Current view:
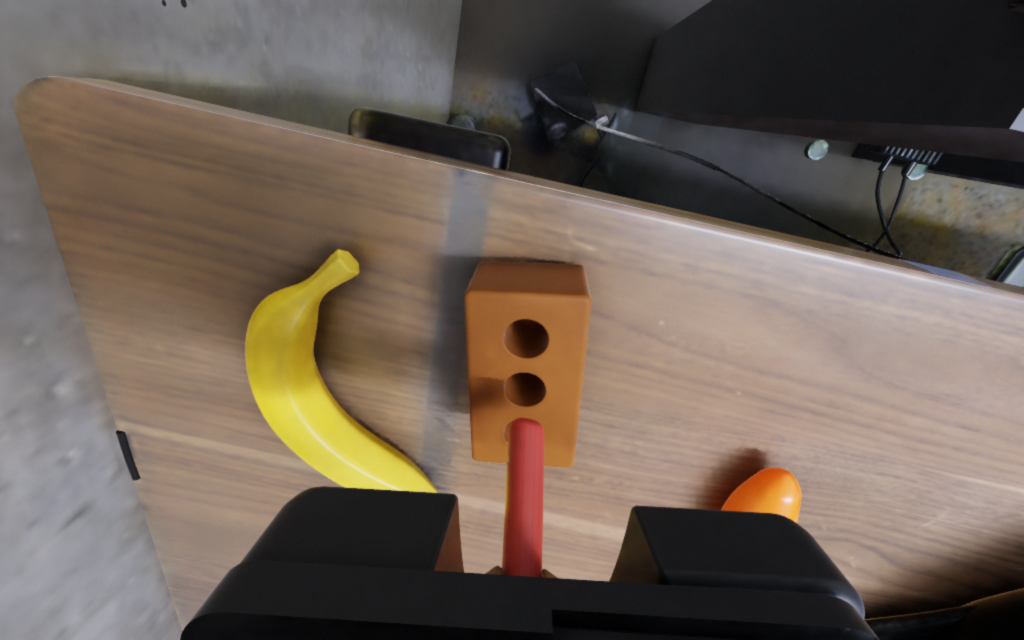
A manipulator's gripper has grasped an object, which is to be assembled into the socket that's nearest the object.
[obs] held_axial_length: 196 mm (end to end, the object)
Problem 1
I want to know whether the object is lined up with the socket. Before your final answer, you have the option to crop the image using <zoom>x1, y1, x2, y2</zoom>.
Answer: <zoom>370, 360, 650, 640</zoom>
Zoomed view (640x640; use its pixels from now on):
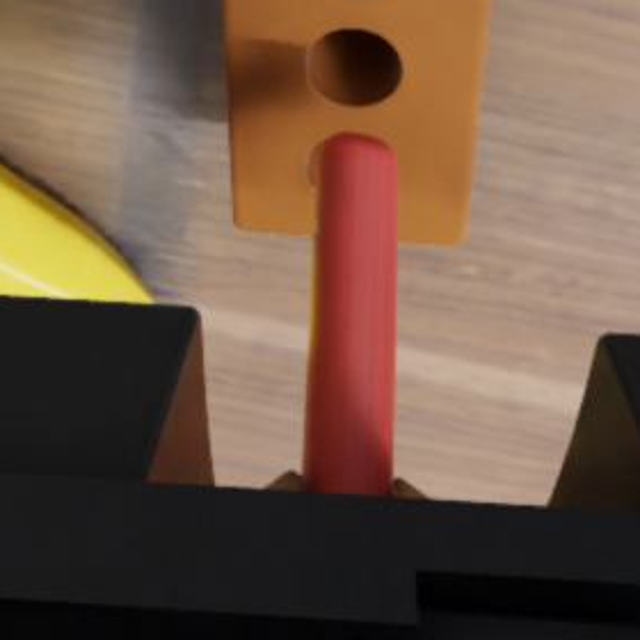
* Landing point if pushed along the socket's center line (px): (363, 70)

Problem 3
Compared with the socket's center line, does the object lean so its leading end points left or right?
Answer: Right
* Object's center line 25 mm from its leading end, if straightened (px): (349, 242)
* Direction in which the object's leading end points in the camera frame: [0.13, -0.72, 0.68]

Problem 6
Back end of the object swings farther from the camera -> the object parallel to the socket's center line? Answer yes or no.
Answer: No

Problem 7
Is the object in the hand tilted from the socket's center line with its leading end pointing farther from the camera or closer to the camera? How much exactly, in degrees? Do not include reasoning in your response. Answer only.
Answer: 20° closer
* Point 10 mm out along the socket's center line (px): (350, 99)
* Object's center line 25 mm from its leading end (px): (342, 272)
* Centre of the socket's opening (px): (352, 69)
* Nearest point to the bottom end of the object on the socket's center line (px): (346, 139)
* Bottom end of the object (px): (357, 140)
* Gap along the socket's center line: 0.0220 m
